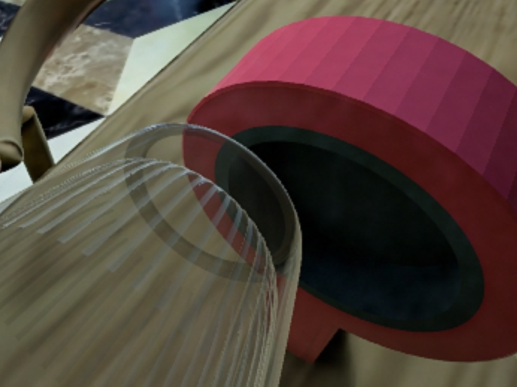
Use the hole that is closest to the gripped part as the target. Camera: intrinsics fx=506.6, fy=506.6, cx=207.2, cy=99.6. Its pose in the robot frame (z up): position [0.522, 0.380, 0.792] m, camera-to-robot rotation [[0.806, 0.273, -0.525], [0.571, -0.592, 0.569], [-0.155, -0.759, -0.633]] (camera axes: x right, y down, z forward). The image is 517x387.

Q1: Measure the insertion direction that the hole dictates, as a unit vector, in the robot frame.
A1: [0.00, 1.00, 0.00]
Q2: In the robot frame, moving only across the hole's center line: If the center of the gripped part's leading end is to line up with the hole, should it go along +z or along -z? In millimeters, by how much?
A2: -z, 6.9 mm
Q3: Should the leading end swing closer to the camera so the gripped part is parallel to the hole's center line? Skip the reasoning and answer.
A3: Yes
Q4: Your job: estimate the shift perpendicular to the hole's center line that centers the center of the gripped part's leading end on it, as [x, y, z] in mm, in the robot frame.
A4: [31.9, 0.0, -6.9]
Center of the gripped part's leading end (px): [210, 201]
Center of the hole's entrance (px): [329, 235]
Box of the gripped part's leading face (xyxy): [131, 119, 302, 273]
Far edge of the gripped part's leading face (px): [186, 248]
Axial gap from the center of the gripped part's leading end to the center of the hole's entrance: 10.3 mm
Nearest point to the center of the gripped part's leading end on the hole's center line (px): [312, 264]
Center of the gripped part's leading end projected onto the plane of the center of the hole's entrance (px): [229, 177]
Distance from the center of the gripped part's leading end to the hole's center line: 32.6 mm
